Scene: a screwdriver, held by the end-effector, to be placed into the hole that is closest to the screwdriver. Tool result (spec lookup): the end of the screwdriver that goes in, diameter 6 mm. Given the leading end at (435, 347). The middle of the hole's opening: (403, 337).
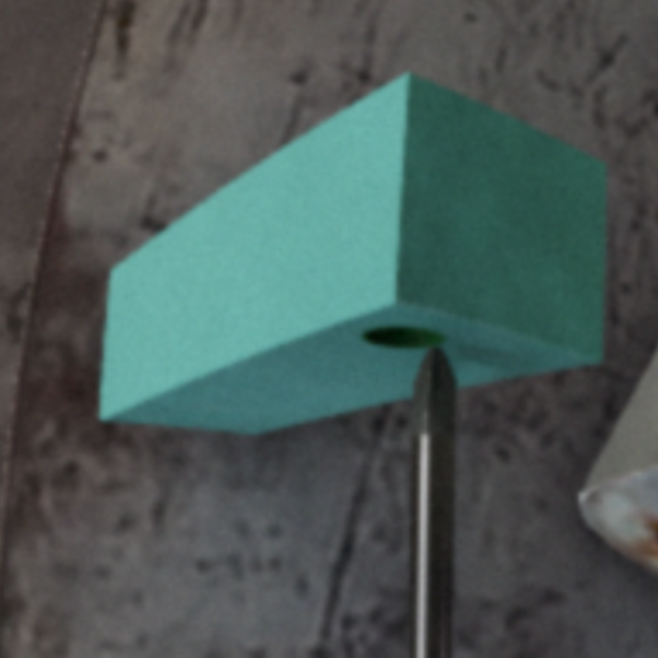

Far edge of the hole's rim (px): (403, 347)
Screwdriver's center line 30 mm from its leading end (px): (431, 571)
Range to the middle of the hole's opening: 12.9 cm
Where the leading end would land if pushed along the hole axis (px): (435, 339)
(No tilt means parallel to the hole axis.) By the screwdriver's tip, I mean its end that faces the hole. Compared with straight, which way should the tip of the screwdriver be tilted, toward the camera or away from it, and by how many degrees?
Away from the camera, 6°
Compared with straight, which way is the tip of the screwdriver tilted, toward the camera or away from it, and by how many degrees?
Toward the camera, 6°
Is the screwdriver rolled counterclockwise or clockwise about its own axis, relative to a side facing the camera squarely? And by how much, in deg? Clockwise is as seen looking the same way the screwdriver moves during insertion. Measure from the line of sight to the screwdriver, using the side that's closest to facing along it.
Hard to tell from this view: probably between 58° clockwise and 23° clockwise. A closer look or another angle would help.
